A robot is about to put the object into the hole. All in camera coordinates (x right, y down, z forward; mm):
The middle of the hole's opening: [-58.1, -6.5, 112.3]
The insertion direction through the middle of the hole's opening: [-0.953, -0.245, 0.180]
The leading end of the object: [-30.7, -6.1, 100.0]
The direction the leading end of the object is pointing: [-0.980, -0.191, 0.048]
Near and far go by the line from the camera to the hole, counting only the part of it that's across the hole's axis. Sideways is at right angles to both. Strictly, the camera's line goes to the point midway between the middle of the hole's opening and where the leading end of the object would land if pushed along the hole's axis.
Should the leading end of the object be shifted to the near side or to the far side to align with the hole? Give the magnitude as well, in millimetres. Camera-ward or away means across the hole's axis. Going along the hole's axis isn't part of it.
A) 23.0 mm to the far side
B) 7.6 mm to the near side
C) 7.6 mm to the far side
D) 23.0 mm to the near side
C
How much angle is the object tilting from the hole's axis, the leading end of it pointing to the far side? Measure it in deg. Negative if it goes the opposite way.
-7
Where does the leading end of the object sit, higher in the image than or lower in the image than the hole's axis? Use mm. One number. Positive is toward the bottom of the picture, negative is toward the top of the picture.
-6.0
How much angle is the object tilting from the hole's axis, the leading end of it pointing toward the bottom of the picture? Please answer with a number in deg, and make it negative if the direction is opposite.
4
